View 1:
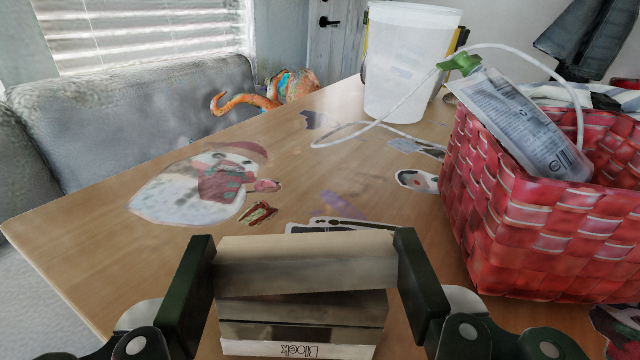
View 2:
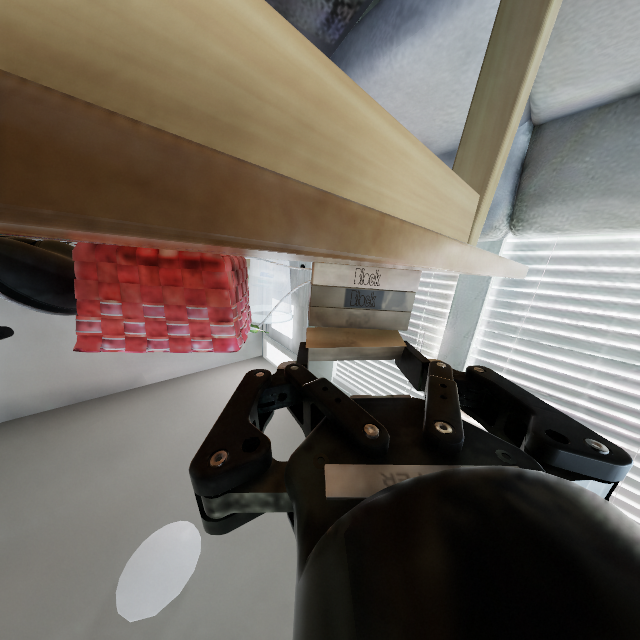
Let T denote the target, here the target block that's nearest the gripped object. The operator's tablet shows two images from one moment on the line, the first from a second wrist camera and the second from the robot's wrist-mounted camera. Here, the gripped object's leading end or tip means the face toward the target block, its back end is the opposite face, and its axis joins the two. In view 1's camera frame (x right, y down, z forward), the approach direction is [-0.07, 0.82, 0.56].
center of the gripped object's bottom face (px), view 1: [307, 275]
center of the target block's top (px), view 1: [304, 280]
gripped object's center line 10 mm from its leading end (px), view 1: [306, 254]
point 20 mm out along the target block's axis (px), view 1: [306, 249]
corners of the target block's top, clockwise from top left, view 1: [228, 254], [381, 263], [390, 309], [212, 300]
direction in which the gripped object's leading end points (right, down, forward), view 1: [0.03, 0.97, 0.25]
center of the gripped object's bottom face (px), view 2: [354, 336]
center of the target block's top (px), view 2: [355, 323]
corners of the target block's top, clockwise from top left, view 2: [307, 317], [393, 321], [408, 331], [308, 326]
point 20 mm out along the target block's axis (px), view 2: [352, 347]
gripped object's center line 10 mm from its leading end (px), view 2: [352, 345]
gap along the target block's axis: 8.8 mm
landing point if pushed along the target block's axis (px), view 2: [355, 325]
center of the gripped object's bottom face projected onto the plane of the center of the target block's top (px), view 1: [306, 288]

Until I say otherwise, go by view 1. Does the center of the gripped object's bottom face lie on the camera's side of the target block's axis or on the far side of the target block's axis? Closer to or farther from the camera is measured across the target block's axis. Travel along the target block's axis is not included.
camera's side

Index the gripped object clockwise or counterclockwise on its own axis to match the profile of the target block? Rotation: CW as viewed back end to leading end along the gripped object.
clockwise

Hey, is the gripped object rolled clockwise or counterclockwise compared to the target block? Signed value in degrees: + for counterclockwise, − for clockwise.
3

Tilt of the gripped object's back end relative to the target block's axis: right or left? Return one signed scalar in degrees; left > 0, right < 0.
6

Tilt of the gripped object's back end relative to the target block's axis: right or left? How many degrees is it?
left, 6°

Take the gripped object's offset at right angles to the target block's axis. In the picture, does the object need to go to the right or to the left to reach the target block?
It needs to go to the left.

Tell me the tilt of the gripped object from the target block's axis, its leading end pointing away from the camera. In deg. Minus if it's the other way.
-20

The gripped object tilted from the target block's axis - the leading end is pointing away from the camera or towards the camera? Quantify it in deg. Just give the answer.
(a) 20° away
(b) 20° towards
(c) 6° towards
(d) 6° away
b
